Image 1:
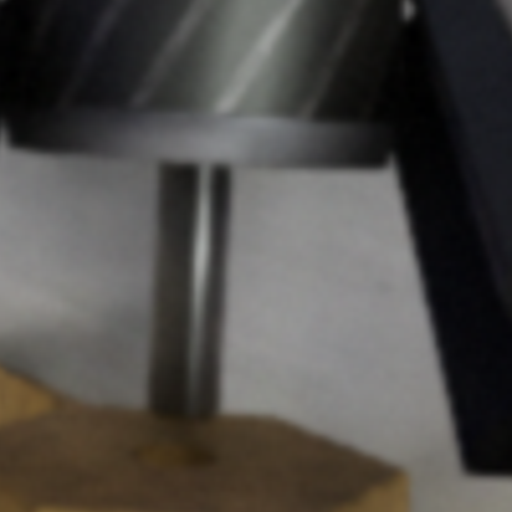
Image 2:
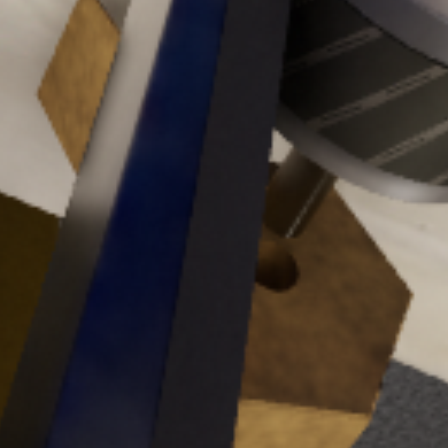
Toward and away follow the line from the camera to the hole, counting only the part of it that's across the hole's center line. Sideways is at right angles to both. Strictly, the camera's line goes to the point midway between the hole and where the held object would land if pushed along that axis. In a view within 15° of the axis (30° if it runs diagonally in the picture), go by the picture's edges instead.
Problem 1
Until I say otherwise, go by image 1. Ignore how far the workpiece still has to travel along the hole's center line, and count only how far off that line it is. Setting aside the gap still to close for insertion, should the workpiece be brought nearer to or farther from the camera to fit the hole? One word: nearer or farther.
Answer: nearer
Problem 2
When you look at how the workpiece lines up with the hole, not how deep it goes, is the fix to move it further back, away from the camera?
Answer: No
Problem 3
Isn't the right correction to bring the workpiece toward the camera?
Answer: Yes
